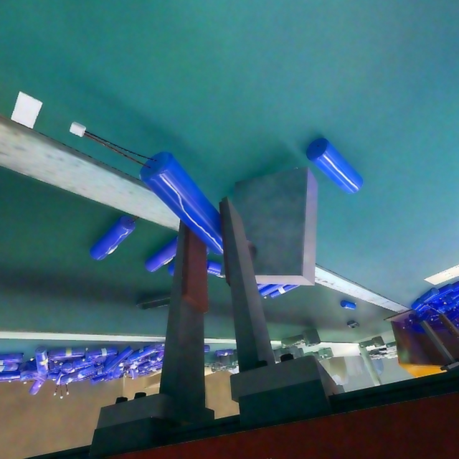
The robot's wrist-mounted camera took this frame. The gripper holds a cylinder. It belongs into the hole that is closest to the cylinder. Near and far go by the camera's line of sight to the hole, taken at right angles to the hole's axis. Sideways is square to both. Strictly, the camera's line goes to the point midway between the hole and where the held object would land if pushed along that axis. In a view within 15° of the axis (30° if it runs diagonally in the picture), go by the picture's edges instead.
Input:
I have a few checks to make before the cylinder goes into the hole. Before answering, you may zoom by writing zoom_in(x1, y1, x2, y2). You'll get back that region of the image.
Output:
zoom_in(130, 130, 320, 320)
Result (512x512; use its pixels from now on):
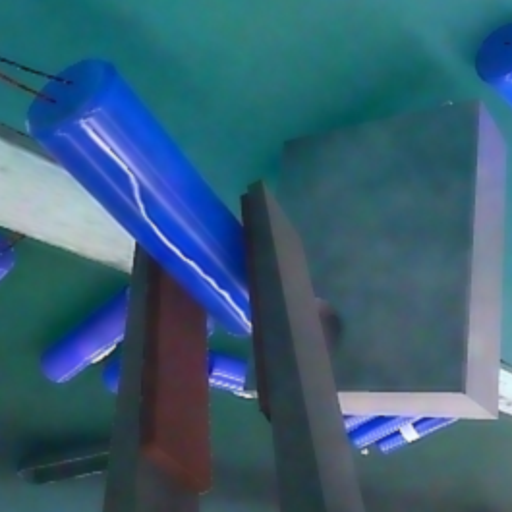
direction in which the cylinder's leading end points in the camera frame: [0.46, 0.56, 0.69]
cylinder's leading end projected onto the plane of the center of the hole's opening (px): (312, 340)
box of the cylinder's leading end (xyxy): [221, 272, 290, 338]

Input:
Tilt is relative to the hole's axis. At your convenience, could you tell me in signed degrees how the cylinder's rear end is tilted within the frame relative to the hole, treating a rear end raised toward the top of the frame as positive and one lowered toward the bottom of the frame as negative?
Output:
+11°
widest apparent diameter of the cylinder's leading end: 78 px
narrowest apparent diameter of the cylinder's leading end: 55 px
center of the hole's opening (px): (307, 333)
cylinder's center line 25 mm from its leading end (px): (198, 241)
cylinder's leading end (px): (255, 304)

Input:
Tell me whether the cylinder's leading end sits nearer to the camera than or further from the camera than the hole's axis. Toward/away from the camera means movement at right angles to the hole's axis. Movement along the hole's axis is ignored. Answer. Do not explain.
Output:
nearer

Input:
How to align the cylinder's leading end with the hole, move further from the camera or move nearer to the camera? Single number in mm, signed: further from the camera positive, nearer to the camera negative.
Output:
2.4
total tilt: 12°
